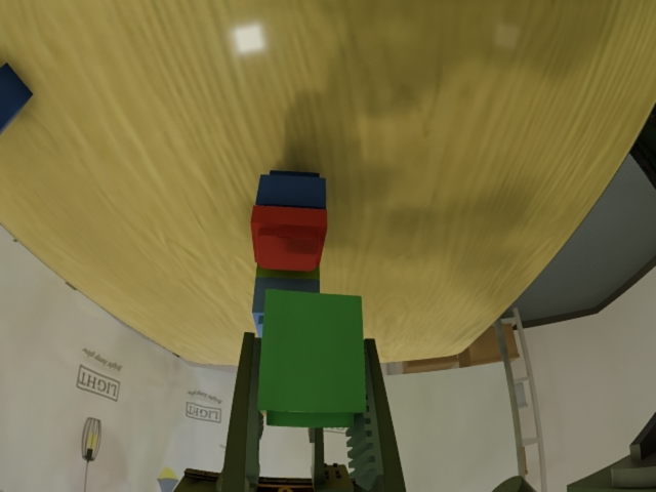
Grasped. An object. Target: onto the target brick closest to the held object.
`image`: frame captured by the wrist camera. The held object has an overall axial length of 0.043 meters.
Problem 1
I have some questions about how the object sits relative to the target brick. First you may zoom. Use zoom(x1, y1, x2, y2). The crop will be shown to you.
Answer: zoom(150, 110, 460, 420)
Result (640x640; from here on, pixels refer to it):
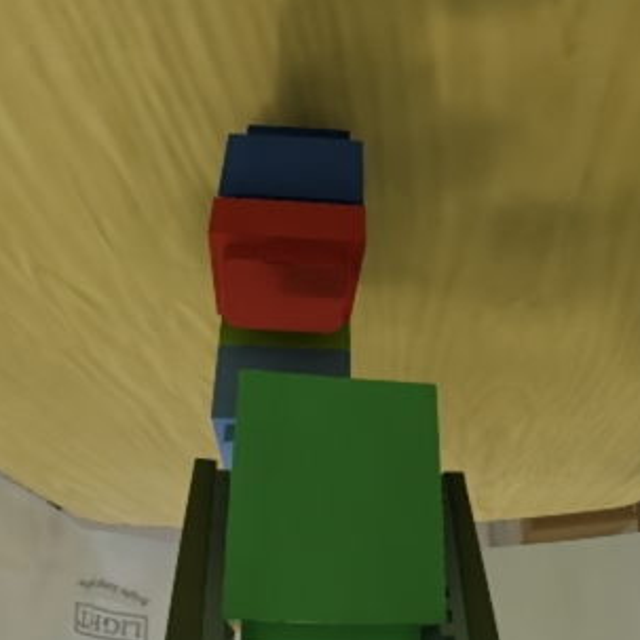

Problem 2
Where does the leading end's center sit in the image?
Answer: [328, 411]

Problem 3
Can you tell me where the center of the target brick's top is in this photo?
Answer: [283, 300]

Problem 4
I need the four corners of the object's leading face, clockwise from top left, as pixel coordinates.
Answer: [240, 368], [437, 383], [395, 443], [240, 433]

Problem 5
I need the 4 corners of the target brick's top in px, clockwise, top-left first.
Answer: [217, 259], [353, 267], [340, 334], [224, 328]

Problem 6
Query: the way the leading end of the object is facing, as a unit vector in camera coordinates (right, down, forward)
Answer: [0.00, -0.84, 0.54]

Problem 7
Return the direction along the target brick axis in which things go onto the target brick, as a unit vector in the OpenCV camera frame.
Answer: [-0.01, -0.83, 0.56]

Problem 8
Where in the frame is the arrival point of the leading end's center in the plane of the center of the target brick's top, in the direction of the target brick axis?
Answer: [330, 280]

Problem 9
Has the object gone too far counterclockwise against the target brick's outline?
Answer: No

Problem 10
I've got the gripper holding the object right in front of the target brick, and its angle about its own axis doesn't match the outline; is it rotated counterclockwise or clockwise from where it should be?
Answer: It's rotated 3° clockwise from where it should be.

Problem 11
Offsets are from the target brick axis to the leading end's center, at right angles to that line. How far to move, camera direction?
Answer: 8.5 mm away from the camera.

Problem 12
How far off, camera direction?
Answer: 8.5 mm too close to the camera.

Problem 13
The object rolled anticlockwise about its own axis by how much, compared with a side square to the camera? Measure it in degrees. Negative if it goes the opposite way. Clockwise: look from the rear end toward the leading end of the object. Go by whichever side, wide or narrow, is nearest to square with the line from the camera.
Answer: -6

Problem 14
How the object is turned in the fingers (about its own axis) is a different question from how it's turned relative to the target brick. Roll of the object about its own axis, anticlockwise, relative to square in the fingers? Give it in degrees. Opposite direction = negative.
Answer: 0

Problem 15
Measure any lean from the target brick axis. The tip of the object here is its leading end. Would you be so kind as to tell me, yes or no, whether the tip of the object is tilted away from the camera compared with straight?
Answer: No

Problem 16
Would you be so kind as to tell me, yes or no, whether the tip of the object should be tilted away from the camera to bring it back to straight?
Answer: Yes

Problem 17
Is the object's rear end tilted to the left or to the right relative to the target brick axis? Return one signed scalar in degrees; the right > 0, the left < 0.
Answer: -1

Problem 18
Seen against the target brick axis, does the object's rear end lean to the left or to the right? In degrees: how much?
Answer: 1° left

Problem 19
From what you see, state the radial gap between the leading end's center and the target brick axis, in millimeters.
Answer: 12.8
